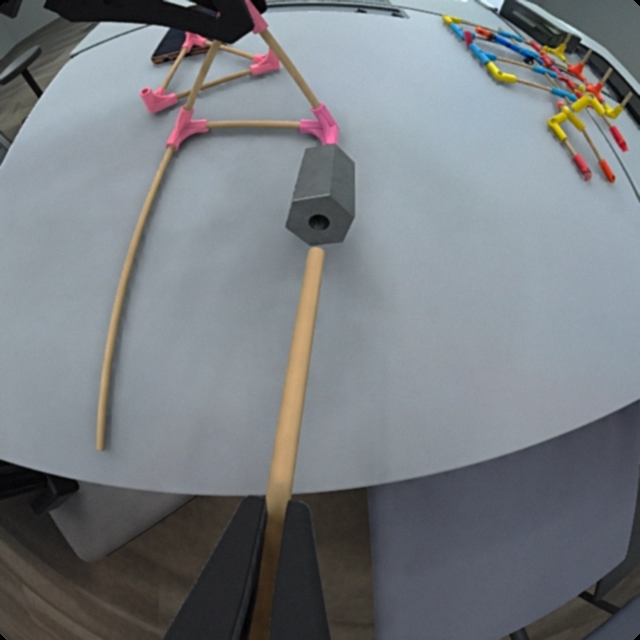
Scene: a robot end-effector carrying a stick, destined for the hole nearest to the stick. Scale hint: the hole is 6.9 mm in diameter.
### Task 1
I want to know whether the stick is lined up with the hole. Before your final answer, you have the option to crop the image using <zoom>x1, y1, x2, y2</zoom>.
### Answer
<zoom>250, 180, 450, 380</zoom>
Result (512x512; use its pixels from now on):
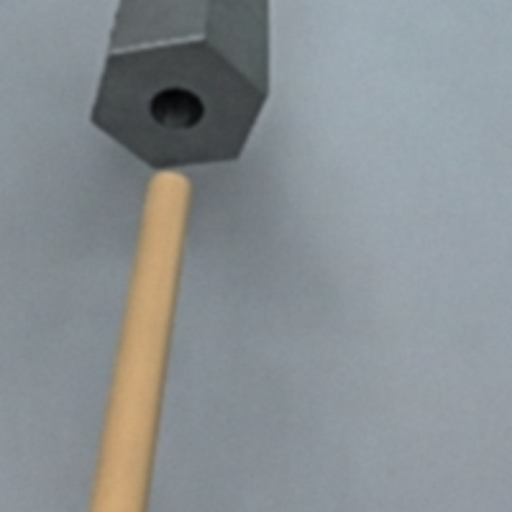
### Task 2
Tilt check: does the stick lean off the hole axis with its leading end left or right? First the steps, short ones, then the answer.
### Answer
Leading end at x=170, y=185
30 mm back along its center line: x=130, y=436
If it were straight, that would be at x=141, y=437
The difference has a component of 11.8 px left
At about 11.56 px/mm, that's 11.8 / 11.56 = 1.0 mm
Its rear end leans asin(1.0 / 30) = 2° that way, so its leading end points right
Answer: Right
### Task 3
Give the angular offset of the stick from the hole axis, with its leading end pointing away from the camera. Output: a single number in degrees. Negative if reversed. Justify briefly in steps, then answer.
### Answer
If it were straight, the stick would be seen about 46° from end-on
It's seen about 46° from end-on
Its rear end leans 46 - 46 = 0°
Answer: 0
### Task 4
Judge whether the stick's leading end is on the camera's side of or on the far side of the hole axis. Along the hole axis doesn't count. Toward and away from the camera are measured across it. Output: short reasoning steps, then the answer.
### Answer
Leading end at x=170, y=185, hole at x=176, y=109
Gap along the axis ≈ 16.5 mm
Pushed straight in, it lands at x=182, y=90
Its miss has a component of 19.1 px towards the camera
Scale that way ≈ 6.14 px/mm
Offset = 19.1 / 6.14 = 3.1 mm
Answer: Camera's side
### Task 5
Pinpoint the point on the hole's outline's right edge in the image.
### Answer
x=204, y=112
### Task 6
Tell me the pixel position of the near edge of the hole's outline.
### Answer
x=179, y=88
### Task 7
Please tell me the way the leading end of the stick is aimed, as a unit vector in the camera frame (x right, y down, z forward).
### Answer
[0.11, -0.84, 0.52]
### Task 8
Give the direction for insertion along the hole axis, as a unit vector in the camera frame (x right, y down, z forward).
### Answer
[0.08, -0.85, 0.52]
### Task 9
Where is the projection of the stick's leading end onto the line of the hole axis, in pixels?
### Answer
x=164, y=204
